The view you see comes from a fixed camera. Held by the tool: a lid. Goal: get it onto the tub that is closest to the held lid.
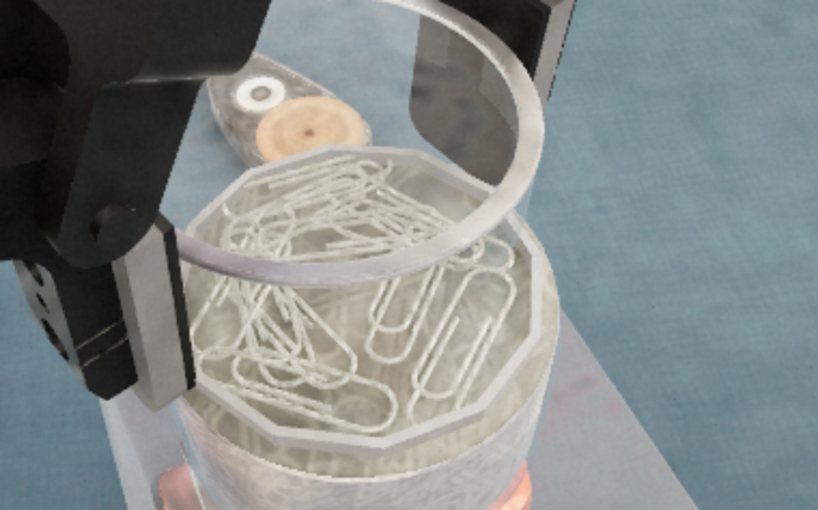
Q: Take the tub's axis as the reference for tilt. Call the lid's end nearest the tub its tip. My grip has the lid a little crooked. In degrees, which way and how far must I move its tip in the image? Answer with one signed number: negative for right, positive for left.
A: -3°
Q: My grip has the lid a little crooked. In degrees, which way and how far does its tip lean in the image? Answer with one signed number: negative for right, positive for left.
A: 3°
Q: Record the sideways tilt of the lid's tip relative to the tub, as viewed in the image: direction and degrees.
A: Left, 3°
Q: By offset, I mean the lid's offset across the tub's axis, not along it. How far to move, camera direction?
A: 12 mm toward the camera.
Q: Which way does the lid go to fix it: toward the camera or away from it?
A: Toward the camera, 12 mm.
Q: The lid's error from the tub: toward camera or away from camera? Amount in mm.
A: Away from camera, 12 mm.
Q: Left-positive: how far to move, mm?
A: -5 mm
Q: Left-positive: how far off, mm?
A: 5 mm
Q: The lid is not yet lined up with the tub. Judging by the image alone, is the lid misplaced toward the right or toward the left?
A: Toward the left
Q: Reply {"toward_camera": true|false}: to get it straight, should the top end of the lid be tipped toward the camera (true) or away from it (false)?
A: {"toward_camera": true}
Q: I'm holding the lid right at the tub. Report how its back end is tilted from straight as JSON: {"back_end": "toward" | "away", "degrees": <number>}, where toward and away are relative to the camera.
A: {"back_end": "away", "degrees": 2}
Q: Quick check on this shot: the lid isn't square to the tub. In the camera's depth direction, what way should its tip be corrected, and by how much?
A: Away from the camera, 2°
